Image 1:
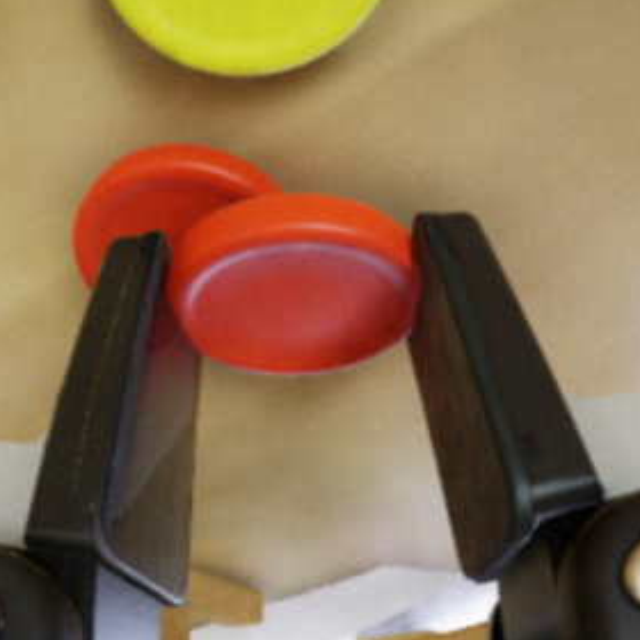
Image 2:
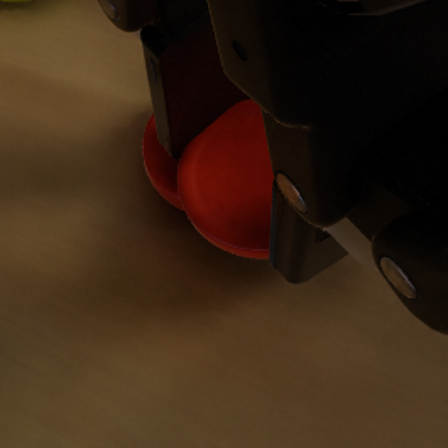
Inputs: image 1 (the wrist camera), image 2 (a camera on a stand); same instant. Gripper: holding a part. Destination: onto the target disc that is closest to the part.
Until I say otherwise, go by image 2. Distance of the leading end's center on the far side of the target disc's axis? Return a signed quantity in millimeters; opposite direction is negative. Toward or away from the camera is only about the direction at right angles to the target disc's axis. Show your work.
Image 2: leading end at [264, 181], target disc at [219, 139]
Image 1: leading end at [295, 281], target disc at [184, 267]
Let g be the gap along the axis, d the offset away from image 2's camera, and s the offset to the right in image 2
s ≈ 8.9 mm
In image 2 it looks -8.4 mm out along the axis: 0.53 g + 0.85 d - 0.04 s = -8.4
In image 1 it looks -1.2 mm out along the axis: 0.67 g - 0.25 d - 0.7 s = -1.2
Solving: g = 3.2 mm, d = -11.5 mm
Final answer: -11.5
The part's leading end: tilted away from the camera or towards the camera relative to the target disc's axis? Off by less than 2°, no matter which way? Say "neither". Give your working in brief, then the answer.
If it were straight, the part would be seen about 29° from end-on
It's seen about 23° from end-on
Its back end leans 29 - 23 = 6° towards the camera, so its leading end points away from the camera
Final answer: away
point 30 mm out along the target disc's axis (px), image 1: [146, 473]
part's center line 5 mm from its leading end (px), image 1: [296, 314]
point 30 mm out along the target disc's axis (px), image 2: [219, 48]
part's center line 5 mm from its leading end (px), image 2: [261, 171]
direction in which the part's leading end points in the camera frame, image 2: [0.37, 0.37, 0.85]
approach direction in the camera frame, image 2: [0.22, 0.47, 0.85]
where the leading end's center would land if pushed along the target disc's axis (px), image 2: [263, 189]
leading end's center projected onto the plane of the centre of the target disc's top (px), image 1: [294, 265]
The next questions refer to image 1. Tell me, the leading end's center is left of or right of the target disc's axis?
right
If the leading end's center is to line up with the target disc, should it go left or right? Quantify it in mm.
14.3 mm left
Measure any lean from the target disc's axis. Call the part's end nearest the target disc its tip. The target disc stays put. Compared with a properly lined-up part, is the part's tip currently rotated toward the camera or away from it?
The tip is rotated 11° toward the camera.
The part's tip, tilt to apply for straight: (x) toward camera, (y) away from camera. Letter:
y
